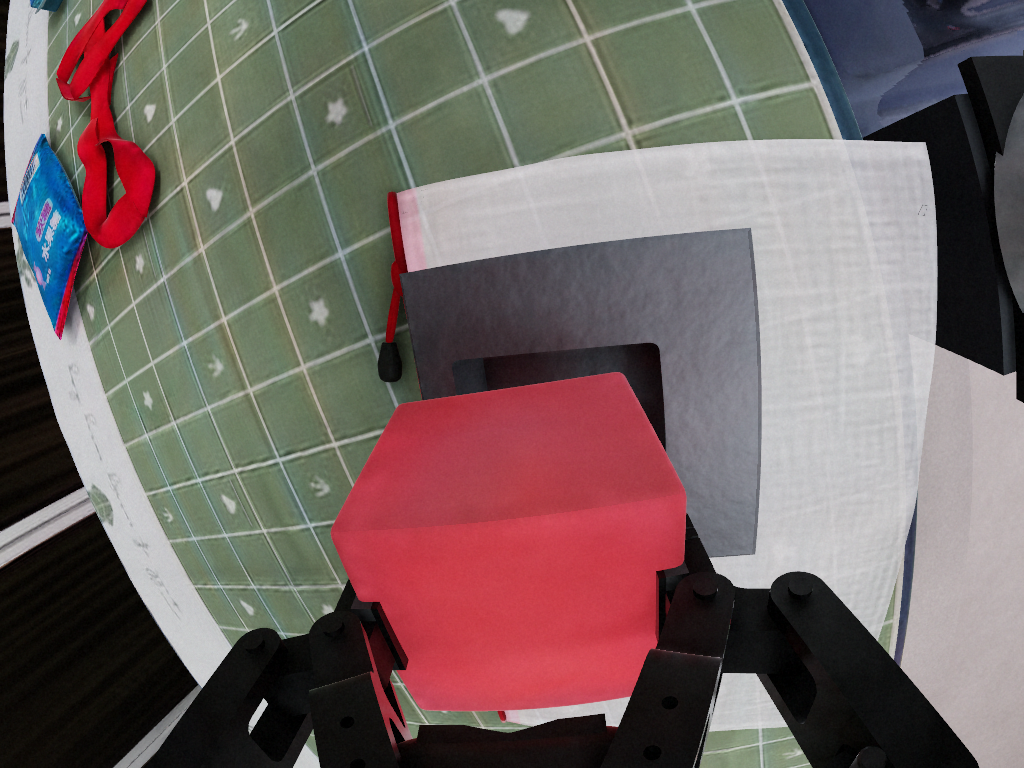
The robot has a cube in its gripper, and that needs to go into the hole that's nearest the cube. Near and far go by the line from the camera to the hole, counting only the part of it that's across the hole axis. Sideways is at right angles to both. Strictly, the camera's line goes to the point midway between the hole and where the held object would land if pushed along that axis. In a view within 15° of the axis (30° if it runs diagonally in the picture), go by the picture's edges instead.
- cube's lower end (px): (524, 480)
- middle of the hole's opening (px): (562, 449)
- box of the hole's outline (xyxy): [449, 341, 669, 533]
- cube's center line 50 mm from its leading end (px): (525, 586)
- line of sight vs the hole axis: 25°
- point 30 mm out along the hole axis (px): (546, 485)
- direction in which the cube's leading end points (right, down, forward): [0.02, -0.38, 0.93]
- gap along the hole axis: 26 mm
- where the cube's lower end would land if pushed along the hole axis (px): (540, 450)
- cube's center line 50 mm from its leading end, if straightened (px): (476, 566)
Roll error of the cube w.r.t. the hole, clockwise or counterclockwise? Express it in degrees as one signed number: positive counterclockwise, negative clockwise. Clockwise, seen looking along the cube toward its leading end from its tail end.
0
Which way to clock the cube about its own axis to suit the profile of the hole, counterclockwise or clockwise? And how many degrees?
0°
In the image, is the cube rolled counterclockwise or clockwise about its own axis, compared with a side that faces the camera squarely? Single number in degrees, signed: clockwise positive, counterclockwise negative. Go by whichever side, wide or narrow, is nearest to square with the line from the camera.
-8
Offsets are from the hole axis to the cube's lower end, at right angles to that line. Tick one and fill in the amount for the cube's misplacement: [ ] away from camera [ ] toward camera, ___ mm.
Away from camera, 5 mm
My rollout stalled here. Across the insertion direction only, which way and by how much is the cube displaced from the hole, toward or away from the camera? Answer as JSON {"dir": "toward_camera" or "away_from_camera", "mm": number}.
{"dir": "away_from_camera", "mm": 5}
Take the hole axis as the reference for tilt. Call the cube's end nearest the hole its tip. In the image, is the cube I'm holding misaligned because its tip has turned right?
No
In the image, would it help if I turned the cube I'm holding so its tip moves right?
Yes
